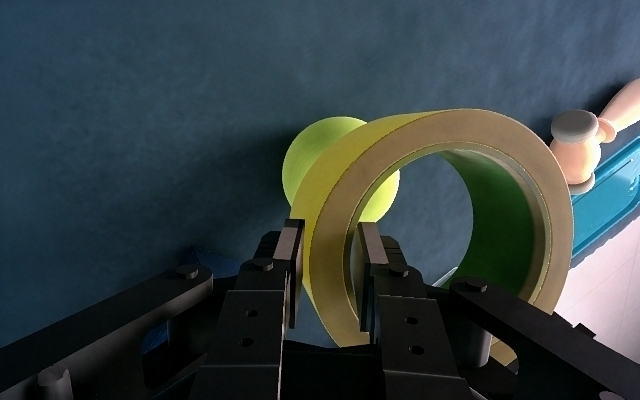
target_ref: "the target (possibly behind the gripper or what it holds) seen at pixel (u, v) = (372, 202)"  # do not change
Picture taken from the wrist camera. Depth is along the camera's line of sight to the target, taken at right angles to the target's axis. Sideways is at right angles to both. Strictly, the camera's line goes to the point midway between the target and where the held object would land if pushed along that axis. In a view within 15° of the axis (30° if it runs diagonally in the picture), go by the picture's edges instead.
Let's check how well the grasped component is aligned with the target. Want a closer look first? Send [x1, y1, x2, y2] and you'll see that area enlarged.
[250, 10, 540, 300]
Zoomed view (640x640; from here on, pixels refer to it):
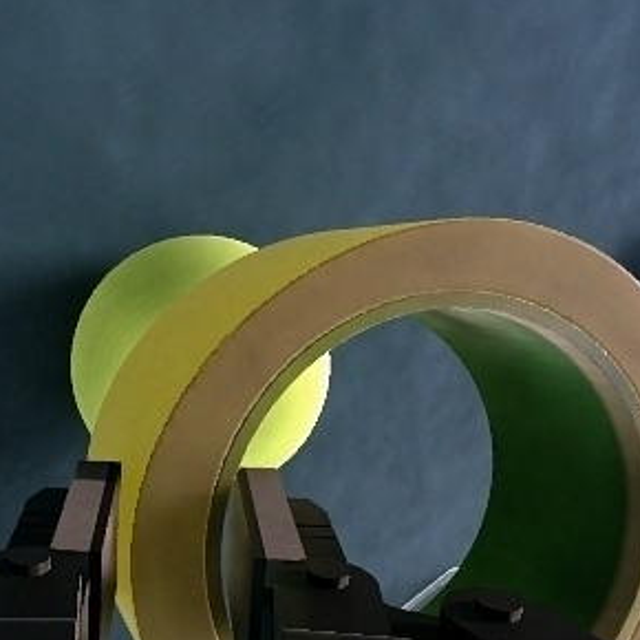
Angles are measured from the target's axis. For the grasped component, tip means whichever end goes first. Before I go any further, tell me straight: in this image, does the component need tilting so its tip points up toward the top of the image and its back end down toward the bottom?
Yes
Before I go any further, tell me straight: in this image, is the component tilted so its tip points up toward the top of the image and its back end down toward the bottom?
No
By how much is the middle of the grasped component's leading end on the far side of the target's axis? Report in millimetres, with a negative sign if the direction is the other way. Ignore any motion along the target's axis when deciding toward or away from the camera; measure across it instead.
0.4
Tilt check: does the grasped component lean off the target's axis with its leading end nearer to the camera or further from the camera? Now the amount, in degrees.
Further, 26 degrees
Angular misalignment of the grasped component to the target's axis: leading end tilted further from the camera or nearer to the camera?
Further
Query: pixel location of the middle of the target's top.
[269, 425]
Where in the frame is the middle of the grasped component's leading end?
[330, 476]
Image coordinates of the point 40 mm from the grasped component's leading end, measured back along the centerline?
[420, 525]
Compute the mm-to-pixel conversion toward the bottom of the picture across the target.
4.4
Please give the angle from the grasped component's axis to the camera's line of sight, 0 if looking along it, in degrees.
25 degrees
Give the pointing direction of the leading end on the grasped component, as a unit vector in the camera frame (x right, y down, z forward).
[-0.21, -0.15, 0.97]
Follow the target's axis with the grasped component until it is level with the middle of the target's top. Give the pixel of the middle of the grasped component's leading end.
[270, 425]
